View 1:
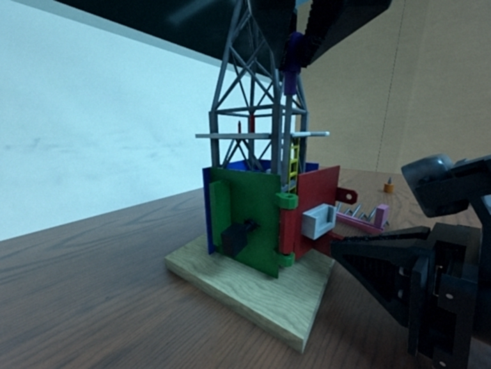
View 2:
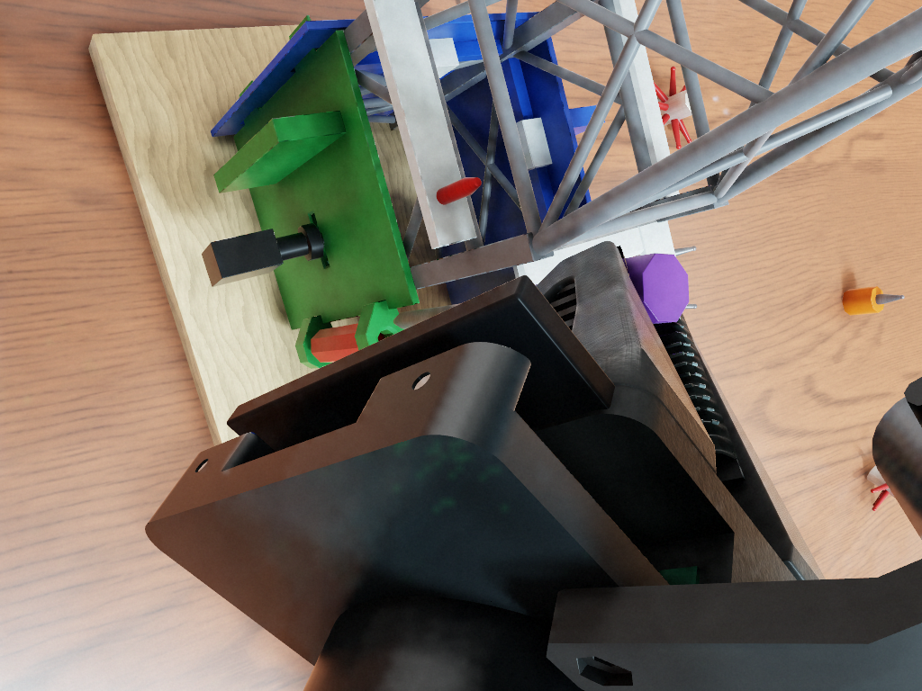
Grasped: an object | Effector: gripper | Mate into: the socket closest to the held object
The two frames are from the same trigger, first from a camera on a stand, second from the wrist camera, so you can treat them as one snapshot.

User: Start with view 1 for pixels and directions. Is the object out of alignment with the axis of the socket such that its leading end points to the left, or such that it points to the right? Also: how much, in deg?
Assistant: Left, 1°
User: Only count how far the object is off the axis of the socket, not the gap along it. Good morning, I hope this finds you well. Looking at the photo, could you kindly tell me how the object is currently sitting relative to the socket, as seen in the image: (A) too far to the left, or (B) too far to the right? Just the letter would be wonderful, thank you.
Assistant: A
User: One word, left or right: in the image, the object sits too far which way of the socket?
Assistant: left
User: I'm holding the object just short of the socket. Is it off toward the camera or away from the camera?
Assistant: It's off away from the camera.
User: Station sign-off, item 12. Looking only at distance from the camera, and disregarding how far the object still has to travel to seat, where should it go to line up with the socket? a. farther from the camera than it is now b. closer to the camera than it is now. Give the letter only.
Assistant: b
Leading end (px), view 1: (283, 187)
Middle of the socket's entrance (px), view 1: (288, 196)
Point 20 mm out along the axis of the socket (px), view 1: (289, 175)
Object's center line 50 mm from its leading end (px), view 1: (287, 132)
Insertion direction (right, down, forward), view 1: [0.01, 0.97, 0.26]
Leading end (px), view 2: (395, 321)
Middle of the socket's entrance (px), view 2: (387, 338)
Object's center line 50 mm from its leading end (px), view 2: (476, 311)
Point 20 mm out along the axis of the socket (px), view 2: (414, 335)
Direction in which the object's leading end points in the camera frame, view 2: [-0.56, 0.03, 0.83]
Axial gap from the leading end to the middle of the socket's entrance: 7.8 mm
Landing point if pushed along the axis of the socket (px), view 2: (385, 323)
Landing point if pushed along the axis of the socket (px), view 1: (283, 194)
